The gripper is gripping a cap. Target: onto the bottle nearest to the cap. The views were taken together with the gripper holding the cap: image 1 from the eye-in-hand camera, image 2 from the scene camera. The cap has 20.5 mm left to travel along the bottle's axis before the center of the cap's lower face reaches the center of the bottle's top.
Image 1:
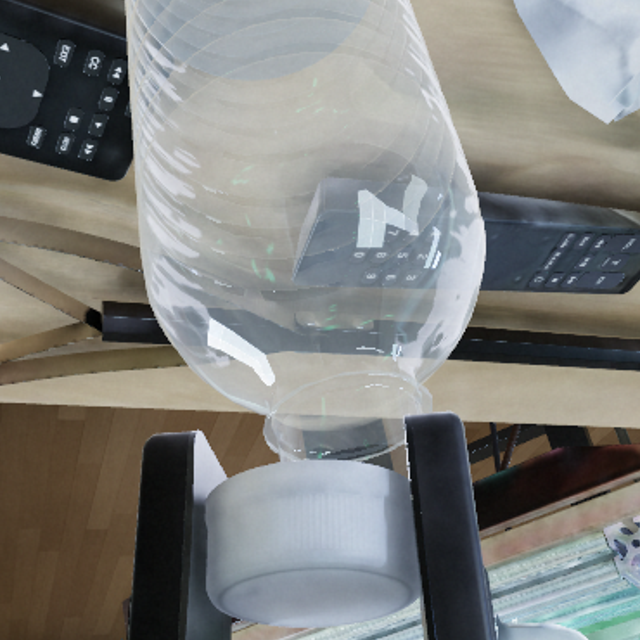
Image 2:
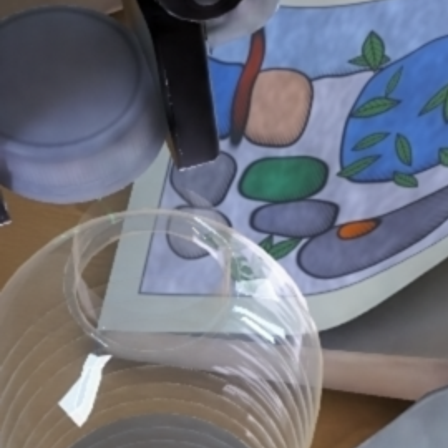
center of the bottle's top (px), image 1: (349, 427)
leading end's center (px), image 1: (314, 507)
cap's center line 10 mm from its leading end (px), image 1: (316, 582)
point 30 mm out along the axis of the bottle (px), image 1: (386, 609)
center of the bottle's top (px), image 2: (153, 276)
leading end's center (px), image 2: (71, 122)
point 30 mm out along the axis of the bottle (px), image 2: (152, 173)
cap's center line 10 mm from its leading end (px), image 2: (58, 83)
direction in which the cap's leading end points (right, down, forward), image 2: [-0.15, 0.44, 0.89]
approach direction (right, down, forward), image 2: [-0.25, 0.48, 0.84]
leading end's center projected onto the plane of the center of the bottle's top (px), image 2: (79, 195)
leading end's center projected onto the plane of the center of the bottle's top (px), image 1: (292, 376)

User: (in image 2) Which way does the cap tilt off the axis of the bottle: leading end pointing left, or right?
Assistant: right

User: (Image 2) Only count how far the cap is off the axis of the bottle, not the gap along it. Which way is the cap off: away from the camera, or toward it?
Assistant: away

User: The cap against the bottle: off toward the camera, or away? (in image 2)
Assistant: away

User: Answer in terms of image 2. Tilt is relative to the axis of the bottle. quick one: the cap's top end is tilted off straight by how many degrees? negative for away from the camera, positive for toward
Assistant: +2.1°
